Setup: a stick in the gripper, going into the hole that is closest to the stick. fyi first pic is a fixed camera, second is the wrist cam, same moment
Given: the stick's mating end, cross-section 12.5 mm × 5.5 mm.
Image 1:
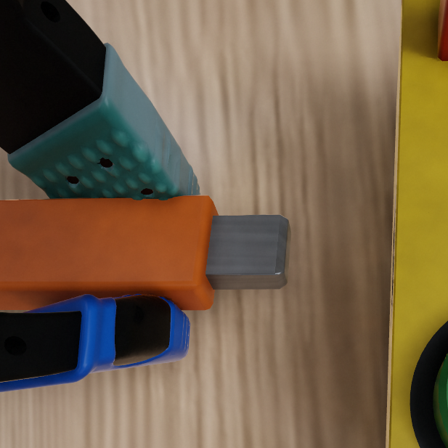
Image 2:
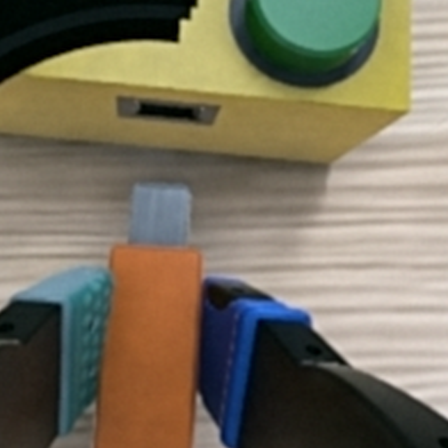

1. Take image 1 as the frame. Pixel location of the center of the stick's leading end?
(288, 251)
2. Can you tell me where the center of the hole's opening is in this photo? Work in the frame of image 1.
(393, 259)
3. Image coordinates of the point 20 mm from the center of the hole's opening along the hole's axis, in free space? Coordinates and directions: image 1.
(286, 259)
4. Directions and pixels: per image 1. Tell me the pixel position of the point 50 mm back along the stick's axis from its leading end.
(31, 254)
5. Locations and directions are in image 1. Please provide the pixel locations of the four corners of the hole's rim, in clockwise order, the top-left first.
(395, 212), (392, 291), (391, 304), (393, 230)
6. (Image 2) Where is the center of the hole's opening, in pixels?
(166, 111)
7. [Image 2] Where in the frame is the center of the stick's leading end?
(162, 185)
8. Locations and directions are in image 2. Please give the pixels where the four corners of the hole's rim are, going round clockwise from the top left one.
(136, 102), (199, 108), (195, 119), (135, 114)
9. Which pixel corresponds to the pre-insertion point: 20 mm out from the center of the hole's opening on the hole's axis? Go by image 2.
(160, 193)
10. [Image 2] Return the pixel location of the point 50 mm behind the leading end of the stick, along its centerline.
(145, 421)
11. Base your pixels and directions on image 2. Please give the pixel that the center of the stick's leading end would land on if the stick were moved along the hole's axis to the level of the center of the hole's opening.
(169, 105)
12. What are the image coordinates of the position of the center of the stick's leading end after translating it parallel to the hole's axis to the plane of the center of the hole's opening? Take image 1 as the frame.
(394, 251)
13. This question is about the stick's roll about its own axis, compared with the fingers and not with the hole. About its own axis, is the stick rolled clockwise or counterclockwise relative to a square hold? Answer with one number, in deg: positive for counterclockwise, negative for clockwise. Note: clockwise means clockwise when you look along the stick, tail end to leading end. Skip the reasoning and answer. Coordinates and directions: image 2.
10
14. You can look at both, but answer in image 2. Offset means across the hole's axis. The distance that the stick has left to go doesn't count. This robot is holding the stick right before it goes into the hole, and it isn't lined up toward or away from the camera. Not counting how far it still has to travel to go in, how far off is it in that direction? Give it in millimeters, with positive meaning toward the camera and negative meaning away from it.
+4 mm
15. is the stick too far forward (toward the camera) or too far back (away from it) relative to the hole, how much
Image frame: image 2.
too far forward, 4 mm
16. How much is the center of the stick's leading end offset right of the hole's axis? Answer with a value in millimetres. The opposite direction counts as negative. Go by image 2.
0
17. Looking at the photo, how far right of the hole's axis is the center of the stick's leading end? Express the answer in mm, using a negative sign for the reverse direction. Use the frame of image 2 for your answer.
0
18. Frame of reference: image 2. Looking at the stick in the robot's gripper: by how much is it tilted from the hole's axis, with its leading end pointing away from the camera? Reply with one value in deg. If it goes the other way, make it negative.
0
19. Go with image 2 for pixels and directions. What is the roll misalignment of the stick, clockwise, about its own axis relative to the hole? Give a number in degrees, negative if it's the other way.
-11
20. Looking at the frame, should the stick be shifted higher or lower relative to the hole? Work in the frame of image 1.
Lower
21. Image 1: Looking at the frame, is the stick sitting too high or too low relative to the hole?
Too high
